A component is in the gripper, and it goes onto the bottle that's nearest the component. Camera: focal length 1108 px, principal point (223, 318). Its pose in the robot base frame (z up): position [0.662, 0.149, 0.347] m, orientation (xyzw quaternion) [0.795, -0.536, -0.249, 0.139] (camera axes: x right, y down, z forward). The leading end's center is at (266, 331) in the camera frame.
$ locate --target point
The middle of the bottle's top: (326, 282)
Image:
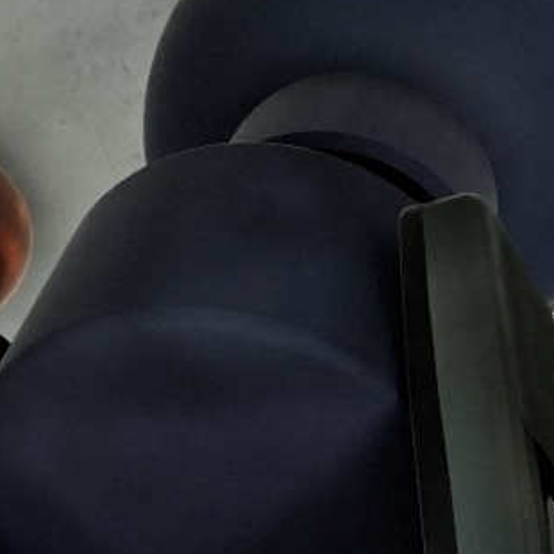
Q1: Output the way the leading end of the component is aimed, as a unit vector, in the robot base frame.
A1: [0.07, 0.09, -0.99]

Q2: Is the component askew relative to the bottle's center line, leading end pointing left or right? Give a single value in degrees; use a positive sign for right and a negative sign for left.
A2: -5.0

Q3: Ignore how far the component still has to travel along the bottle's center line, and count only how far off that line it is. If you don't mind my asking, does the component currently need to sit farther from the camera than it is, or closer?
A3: farther

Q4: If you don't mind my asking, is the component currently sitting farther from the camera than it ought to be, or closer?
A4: closer

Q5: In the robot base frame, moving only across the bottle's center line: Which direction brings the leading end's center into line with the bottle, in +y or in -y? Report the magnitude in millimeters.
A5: -y, 4 mm

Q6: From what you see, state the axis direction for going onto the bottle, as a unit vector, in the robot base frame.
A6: [0.00, 0.00, -1.00]

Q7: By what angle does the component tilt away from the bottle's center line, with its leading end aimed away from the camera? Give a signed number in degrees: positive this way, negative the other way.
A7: -4.4

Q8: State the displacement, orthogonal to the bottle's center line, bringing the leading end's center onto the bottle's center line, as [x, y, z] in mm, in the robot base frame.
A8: [-2.7, -4.0, 0.0]
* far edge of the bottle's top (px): (276, 403)
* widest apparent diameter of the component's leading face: 430 px
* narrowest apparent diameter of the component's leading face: 342 px
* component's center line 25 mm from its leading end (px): (219, 510)
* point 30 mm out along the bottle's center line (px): (270, 433)
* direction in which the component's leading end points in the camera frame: [0.19, -0.58, 0.80]
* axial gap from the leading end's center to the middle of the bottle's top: 18 mm
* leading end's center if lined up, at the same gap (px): (295, 367)
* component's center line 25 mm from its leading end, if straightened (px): (200, 485)
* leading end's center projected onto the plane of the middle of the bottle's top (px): (301, 250)
